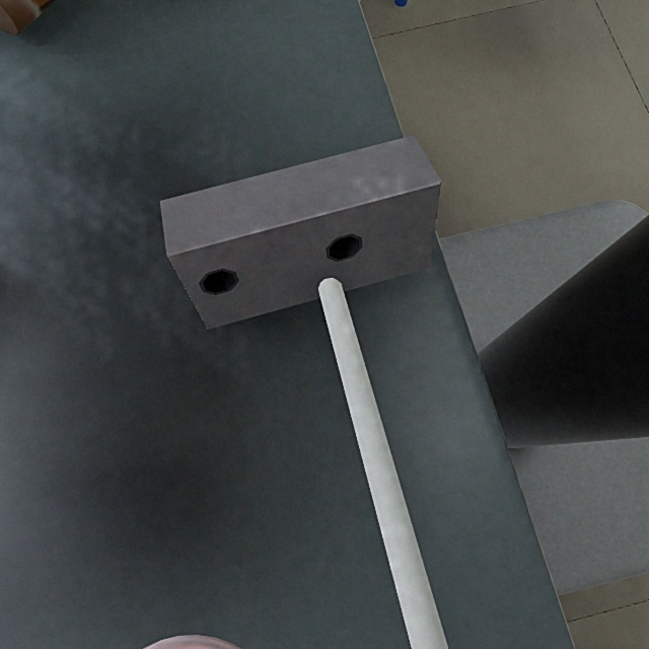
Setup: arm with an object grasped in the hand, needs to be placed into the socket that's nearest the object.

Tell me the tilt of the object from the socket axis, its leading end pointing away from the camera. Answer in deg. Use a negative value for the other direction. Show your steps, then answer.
If it were straight, the object would be seen about 53° from end-on
It's seen about 52° from end-on
Its back end leans 53 - 52 = 1° closer to the camera, so its leading end points farther from the camera
=> 1

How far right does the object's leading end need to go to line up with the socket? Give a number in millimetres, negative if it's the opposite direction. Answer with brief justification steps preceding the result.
Leading end at (327, 281), socket at (344, 248)
Gap along the axis ≈ 12.2 mm
Pushed straight in, it lands at (315, 248)
Its miss has a component of 26.8 px left
Scale that way ≈ 3.62 px/mm
Offset = 26.8 / 3.62 = 7.4 mm
=> 7.4

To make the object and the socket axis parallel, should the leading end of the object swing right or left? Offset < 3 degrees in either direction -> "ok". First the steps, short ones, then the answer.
Leading end at (327, 281)
50 mm back along its center line: (393, 461)
If it were straight, that would be at (391, 463)
The difference has a component of 2.5 px right
At about 4.86 px/mm, that's 2.5 / 4.86 = 0.5 mm
Its back end leans asin(0.5 / 50) = 1° that way, so its leading end points left
=> ok

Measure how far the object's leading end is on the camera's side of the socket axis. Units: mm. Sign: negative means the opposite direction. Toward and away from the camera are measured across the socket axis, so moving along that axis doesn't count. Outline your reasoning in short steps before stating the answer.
Leading end at (327, 281), socket at (344, 248)
Gap along the axis ≈ 12.2 mm
Pushed straight in, it lands at (315, 248)
Its miss has a component of 10.4 px closer to the camera
Scale that way ≈ 2.39 px/mm
Offset = 10.4 / 2.39 = 4.4 mm
=> 4.4

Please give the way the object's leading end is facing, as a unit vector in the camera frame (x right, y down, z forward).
[-0.27, -0.79, 0.55]

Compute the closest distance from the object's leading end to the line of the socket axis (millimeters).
8.6 mm
